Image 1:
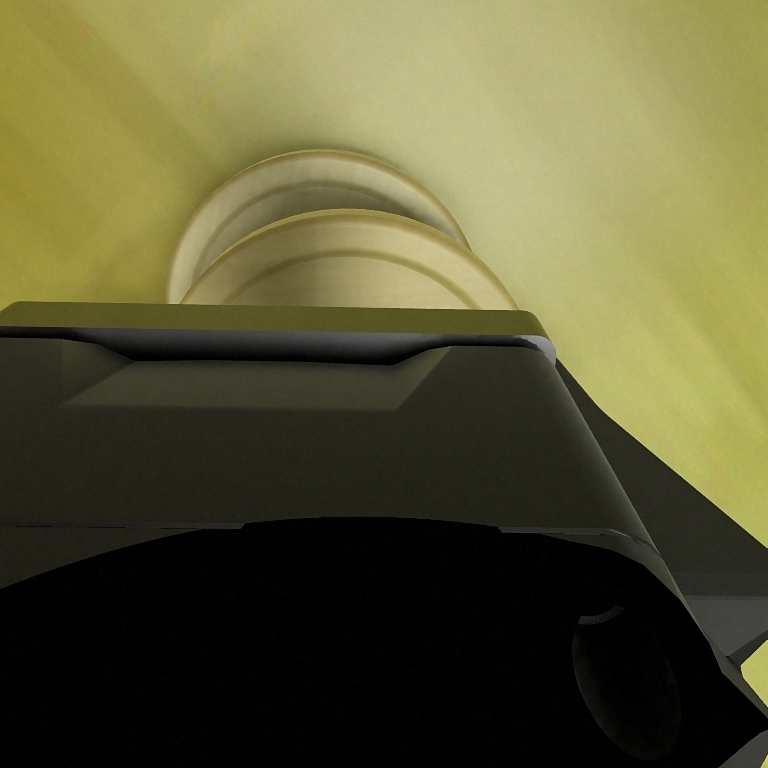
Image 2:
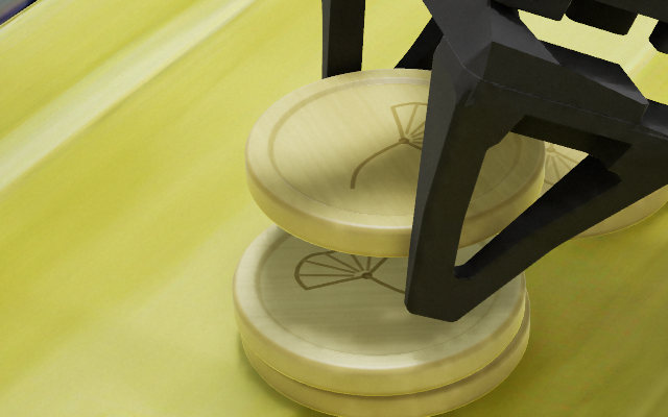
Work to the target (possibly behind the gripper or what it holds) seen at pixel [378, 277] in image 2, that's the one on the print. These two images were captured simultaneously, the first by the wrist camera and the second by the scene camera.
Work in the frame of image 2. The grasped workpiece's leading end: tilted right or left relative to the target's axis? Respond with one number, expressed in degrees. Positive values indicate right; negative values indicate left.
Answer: 0
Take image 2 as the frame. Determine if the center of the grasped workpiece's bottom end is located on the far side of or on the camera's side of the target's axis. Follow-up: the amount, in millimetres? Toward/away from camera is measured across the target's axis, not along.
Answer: Far side, 9 mm
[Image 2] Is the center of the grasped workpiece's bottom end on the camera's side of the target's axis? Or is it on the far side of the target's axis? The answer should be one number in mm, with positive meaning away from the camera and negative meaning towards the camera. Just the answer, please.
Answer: +9
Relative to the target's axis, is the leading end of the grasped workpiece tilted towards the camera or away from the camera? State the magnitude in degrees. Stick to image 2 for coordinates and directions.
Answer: Towards, 1°
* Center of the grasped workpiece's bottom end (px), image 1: (351,392)
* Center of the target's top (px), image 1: (324,319)
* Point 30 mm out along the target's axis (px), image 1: (313,366)
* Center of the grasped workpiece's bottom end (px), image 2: (395,173)
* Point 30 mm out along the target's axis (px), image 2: (376,183)
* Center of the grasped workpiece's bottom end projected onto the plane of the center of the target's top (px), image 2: (396,256)
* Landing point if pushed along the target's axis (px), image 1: (355,347)
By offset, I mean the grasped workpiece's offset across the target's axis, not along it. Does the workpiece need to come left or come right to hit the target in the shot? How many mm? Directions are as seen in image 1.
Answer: Left, 9 mm
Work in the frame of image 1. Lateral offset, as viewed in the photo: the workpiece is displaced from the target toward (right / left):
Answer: Right
